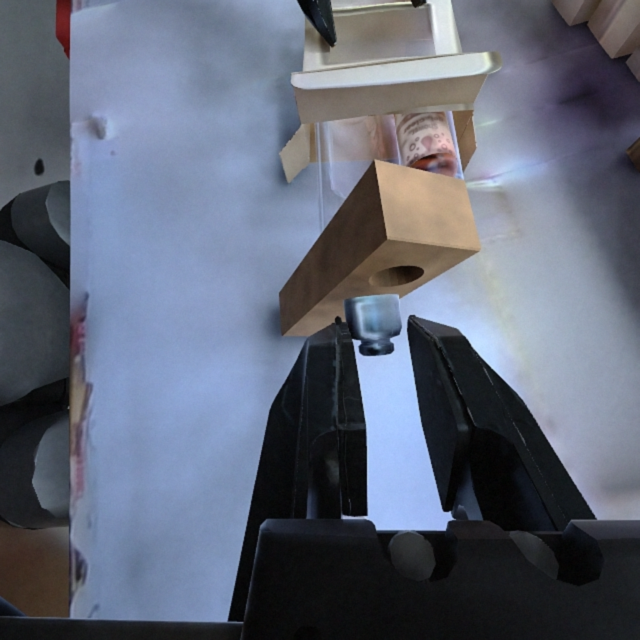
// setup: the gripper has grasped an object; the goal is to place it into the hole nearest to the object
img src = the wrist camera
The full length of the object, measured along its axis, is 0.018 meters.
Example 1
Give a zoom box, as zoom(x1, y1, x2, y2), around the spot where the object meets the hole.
zoom(240, 220, 430, 410)
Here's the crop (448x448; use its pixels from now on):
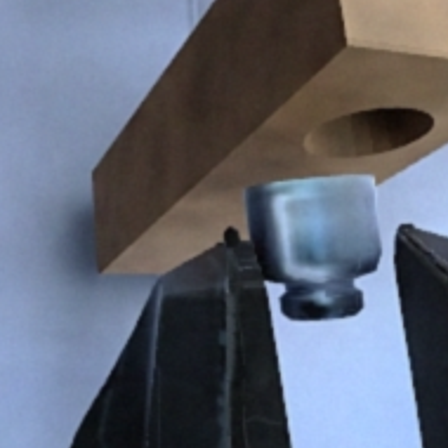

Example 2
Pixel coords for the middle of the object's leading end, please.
(307, 182)

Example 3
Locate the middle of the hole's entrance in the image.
(367, 134)

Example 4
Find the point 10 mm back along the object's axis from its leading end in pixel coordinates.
(315, 255)

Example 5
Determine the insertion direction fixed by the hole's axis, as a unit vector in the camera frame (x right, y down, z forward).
[-0.09, -0.96, 0.27]

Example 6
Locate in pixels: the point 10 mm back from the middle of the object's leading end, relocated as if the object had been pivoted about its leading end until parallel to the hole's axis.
(317, 253)

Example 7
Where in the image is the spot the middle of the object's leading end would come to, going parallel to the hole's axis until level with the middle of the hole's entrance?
(301, 134)

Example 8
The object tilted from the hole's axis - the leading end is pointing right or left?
right

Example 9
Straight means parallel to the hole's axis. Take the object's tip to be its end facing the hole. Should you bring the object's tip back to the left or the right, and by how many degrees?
The left, 2°

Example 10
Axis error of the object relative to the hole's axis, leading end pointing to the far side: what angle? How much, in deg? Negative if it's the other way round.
-14

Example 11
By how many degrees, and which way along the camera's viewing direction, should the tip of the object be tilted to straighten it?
14° away from the camera

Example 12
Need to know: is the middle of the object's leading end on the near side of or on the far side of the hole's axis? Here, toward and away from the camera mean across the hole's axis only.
near side

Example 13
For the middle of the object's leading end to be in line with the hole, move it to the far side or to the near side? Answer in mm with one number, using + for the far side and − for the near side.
4
